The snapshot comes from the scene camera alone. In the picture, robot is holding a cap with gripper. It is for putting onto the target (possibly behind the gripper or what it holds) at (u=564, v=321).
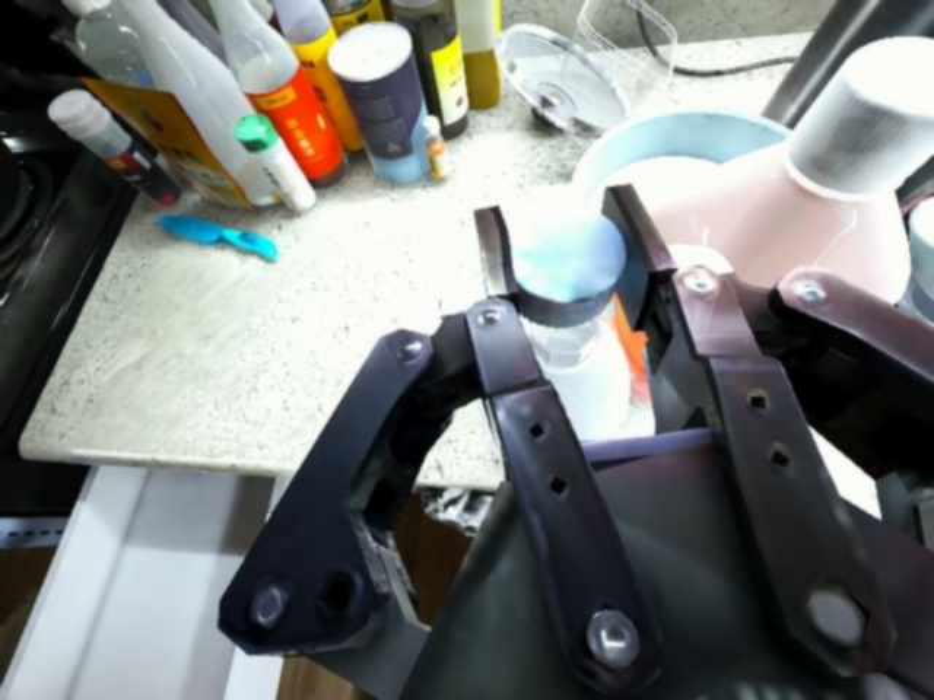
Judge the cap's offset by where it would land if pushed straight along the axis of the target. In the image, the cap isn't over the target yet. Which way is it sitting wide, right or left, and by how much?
Left, 4.5 mm
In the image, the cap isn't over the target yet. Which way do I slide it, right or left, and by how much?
Right, 4.5 mm
